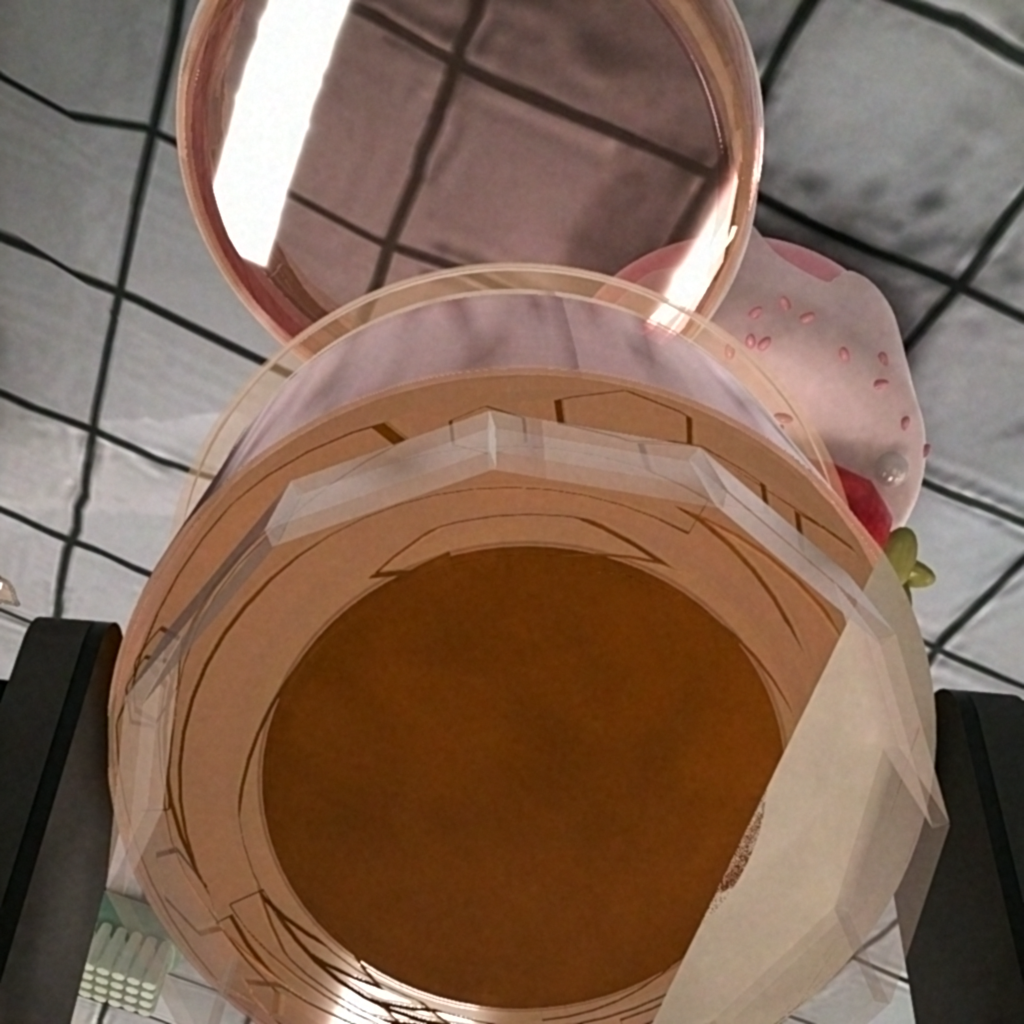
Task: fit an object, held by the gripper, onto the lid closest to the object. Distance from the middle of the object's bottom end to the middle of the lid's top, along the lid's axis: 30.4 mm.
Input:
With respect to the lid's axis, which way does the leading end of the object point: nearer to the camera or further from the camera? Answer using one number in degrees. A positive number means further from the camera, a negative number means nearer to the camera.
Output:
24.6
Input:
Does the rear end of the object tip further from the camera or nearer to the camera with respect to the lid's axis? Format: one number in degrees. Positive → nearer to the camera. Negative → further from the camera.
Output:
24.6
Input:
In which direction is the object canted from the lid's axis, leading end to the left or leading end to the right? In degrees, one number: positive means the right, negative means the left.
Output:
-4.0
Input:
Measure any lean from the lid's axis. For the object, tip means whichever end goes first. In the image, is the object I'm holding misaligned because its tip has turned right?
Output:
No
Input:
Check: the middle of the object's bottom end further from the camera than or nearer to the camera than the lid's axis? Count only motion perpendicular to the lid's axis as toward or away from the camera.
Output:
Further
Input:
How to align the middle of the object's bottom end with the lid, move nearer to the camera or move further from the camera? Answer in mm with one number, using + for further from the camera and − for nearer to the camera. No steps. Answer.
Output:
-33.5
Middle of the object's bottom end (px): (512, 593)
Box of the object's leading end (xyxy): [183, 260, 839, 876]
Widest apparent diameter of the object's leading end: 657 px
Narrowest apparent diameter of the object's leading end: 612 px
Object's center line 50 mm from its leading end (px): (524, 801)
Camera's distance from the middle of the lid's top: 16.1 cm
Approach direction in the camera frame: [0.18, -0.63, 0.75]
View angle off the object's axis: 21.5°
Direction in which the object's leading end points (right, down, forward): [-0.02, -0.30, 0.95]
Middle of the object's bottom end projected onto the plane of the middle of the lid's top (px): (550, 451)
